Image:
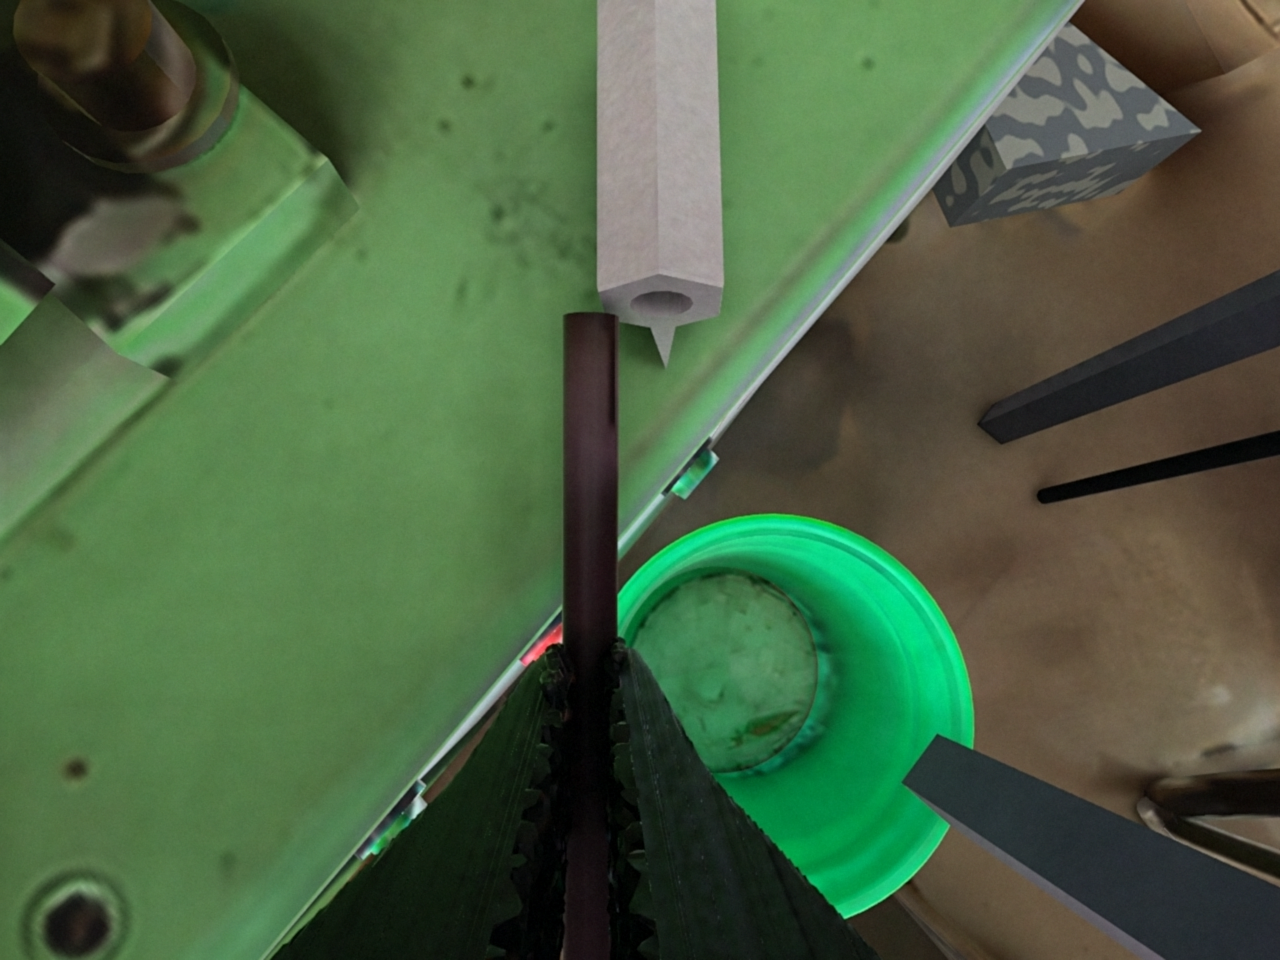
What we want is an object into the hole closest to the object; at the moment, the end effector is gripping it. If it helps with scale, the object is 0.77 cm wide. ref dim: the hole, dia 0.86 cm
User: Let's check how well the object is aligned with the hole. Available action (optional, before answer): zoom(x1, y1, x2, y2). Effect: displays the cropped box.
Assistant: zoom(430, 230, 760, 560)
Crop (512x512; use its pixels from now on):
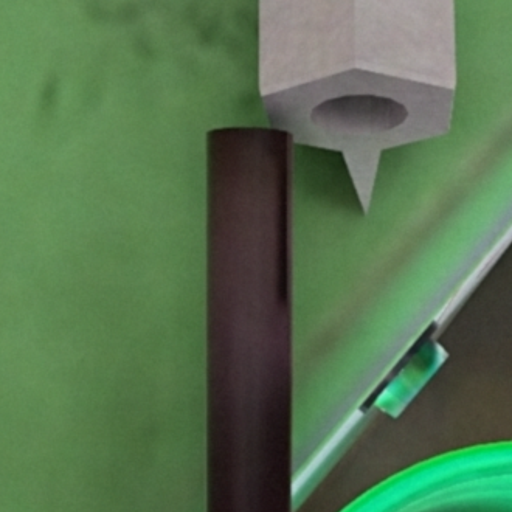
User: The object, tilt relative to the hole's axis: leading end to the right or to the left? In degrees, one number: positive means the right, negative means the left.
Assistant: 1
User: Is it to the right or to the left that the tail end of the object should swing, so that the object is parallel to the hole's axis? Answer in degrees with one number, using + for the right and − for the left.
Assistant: 1
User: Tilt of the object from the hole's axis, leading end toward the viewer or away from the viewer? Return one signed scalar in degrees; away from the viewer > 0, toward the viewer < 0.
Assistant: -12
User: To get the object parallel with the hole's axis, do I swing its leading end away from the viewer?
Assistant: yes
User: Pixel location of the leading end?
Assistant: (249, 134)
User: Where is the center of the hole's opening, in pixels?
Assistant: (358, 115)
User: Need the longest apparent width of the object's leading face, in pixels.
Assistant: 89 px
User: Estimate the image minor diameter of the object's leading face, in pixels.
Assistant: 16 px
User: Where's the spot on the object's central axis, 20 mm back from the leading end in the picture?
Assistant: (248, 366)
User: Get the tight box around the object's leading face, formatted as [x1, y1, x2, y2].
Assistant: [204, 126, 293, 142]
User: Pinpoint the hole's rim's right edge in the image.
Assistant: (408, 115)
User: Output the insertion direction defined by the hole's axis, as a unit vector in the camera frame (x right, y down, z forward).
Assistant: [-0.01, -0.99, 0.15]
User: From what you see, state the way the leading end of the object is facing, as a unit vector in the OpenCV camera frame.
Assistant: [0.01, -1.00, -0.06]
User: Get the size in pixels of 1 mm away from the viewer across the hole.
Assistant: 4.7
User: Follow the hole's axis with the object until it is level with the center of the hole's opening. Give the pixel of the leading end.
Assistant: (249, 113)
